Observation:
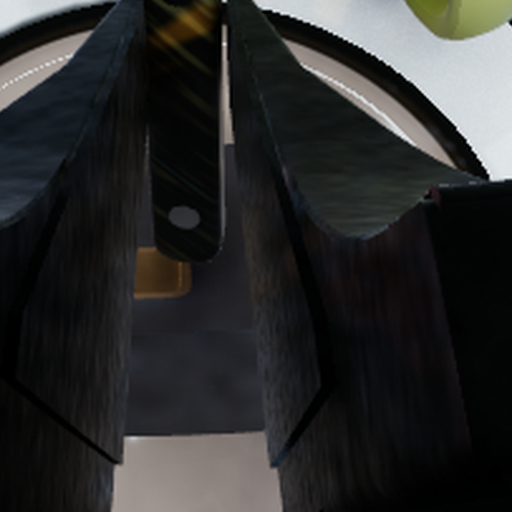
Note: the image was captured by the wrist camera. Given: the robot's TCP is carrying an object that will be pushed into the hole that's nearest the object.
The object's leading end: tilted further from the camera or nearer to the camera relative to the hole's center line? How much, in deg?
1° further

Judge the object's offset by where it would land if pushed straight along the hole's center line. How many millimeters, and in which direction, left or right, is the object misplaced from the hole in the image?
9 mm, right

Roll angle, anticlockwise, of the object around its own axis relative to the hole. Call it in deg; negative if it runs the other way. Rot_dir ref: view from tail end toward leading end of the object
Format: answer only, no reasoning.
-10

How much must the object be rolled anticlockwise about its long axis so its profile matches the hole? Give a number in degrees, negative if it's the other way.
10

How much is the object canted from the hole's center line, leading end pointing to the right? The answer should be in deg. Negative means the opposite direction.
1
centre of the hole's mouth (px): (141, 272)
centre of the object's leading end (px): (190, 250)
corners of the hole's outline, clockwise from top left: (103, 253), (180, 251), (181, 292), (101, 293)
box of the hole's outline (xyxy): [101, 251, 181, 293]
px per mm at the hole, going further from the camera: 3.9
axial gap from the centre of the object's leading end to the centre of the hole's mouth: 0.004 m
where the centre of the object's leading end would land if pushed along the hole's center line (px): (190, 264)
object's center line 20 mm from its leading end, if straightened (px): (187, 170)
